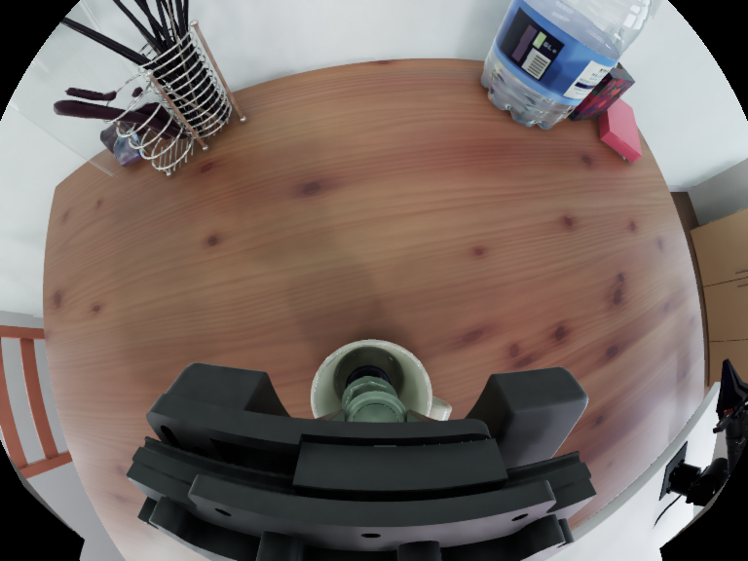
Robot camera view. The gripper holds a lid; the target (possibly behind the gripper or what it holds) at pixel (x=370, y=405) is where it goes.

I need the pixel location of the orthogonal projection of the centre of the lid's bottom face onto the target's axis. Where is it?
(371, 412)

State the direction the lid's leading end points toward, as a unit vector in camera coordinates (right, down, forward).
[0.00, 0.14, 0.99]

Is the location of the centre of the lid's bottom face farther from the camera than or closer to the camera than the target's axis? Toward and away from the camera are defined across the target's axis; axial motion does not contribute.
farther

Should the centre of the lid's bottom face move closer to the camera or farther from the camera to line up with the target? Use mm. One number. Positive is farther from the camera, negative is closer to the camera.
-5.2

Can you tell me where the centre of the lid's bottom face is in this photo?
(375, 420)

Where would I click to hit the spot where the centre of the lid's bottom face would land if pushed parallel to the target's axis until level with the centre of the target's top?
(374, 412)

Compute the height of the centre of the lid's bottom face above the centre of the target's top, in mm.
14.8 mm

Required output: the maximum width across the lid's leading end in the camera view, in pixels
64 px

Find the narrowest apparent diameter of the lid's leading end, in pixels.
57 px

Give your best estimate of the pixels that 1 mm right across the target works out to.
1.6
